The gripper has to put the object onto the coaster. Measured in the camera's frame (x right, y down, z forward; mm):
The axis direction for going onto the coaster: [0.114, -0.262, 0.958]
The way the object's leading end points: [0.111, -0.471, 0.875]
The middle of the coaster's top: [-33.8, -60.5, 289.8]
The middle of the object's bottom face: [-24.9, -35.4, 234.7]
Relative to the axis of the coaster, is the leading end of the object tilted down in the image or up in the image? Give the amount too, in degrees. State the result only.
Up, 12.9°

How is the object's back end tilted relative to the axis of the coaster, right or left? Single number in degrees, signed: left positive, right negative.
0.0

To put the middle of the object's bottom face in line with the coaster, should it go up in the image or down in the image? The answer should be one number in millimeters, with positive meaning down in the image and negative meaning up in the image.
-10

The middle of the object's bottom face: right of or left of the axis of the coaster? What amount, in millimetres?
Right, 16 mm
